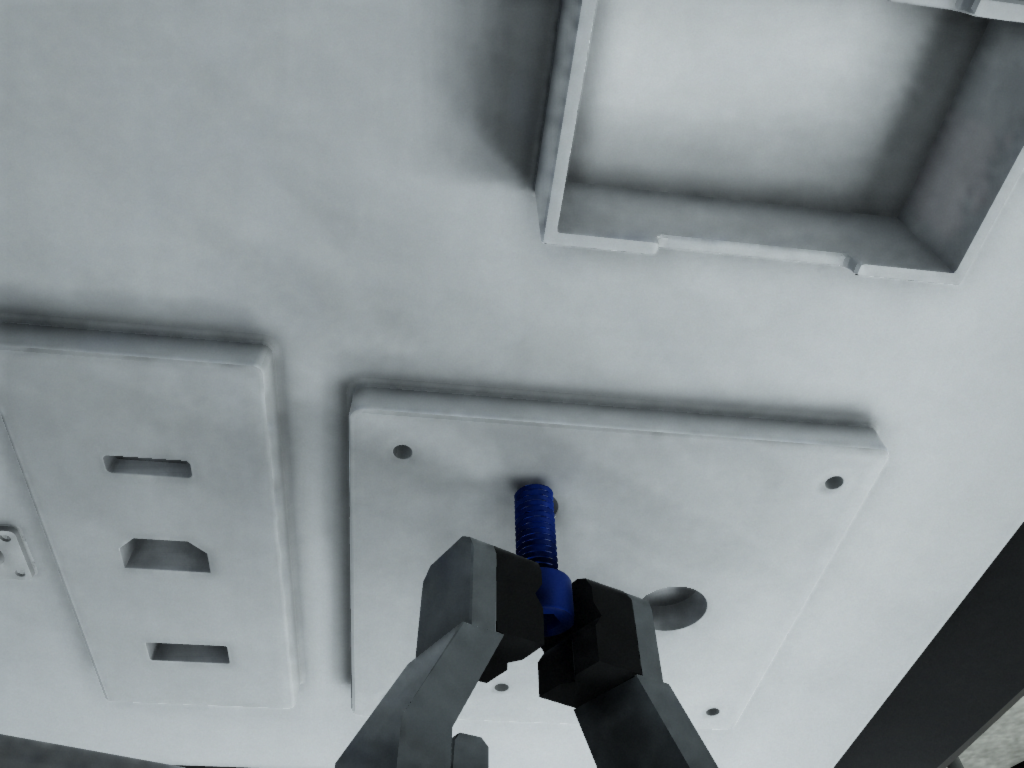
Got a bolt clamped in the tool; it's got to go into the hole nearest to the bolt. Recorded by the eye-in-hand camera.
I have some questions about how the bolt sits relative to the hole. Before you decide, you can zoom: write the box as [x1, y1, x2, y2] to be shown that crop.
[420, 450, 620, 650]
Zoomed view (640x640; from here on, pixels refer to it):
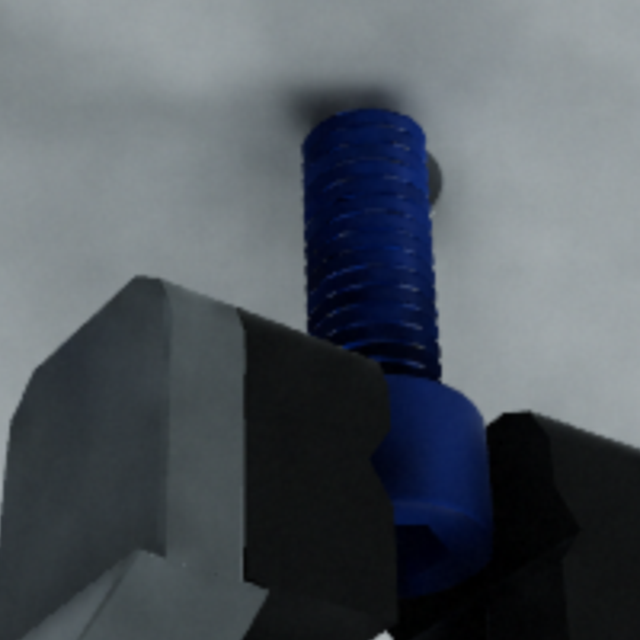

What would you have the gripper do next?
Tilt the bolt's rear end 9° nearer to the camera, pivoting on its leading end. Shift the bolt 5.6 mm further from the camera. Then push it straight in.
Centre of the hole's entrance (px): [374, 184]
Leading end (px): [363, 142]
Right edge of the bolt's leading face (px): [426, 138]
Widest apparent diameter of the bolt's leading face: 125 px
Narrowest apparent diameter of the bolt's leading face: 72 px
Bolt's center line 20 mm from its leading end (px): [377, 421]
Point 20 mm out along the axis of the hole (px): [391, 429]
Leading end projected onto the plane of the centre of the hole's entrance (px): [362, 126]
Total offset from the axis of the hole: 5.6 mm
